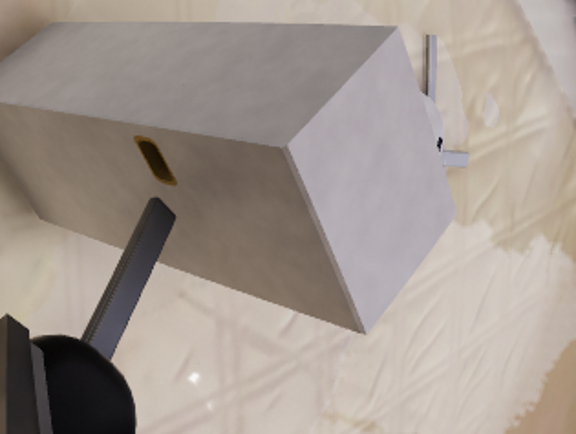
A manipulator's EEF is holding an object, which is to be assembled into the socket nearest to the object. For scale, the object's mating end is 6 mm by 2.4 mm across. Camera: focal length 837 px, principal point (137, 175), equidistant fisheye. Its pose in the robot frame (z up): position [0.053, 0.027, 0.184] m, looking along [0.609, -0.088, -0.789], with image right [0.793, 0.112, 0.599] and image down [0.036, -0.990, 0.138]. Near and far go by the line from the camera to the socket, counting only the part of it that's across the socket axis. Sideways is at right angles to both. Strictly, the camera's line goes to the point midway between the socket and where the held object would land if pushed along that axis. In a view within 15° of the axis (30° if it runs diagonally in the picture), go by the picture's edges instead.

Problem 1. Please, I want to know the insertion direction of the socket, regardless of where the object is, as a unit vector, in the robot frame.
[0.75, 0.66, 0.00]
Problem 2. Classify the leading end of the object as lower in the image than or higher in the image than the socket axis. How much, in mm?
6.7 mm lower
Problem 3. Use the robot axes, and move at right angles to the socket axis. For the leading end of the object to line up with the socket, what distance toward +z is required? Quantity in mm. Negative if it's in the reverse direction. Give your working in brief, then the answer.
Move toward the bottom of the picture ≈ -6.7 mm, along [0.56, -0.64, 0.53]
Move away from the viewer ≈ 1.1 mm, along [0.35, -0.40, -0.85]
z: -6.7 × 0.53 + 1.1 × -0.85 = -4.5 mm
=> -4.5
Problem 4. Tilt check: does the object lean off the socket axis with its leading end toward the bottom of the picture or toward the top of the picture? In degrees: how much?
17° up
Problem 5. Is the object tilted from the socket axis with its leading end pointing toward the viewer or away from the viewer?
Away
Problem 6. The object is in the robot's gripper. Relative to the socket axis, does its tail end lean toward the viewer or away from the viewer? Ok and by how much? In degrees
12° toward
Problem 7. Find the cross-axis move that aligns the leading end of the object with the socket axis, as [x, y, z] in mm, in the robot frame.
[-3.4, 3.8, -4.5]
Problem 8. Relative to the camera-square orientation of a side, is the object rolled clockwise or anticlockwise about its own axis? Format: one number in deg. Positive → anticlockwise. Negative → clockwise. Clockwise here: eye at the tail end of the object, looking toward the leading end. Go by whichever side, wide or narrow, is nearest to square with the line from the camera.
-35
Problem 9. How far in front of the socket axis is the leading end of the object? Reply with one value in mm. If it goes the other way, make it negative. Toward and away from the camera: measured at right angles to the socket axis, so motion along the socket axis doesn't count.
1.1
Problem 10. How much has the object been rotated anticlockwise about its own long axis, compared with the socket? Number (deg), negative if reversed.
9
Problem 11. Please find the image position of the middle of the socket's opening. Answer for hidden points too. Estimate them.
(155, 160)
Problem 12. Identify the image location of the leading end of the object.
(164, 206)
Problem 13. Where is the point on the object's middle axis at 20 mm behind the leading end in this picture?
(118, 301)
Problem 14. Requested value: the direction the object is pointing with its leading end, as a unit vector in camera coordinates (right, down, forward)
[0.38, -0.74, 0.56]
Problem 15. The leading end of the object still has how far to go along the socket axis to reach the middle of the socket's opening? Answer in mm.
5.3 mm
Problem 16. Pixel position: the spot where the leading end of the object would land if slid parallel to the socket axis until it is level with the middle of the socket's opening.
(183, 186)
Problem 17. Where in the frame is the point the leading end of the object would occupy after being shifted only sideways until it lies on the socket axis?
(135, 179)
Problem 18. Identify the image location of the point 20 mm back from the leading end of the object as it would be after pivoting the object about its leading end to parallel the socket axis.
(83, 284)
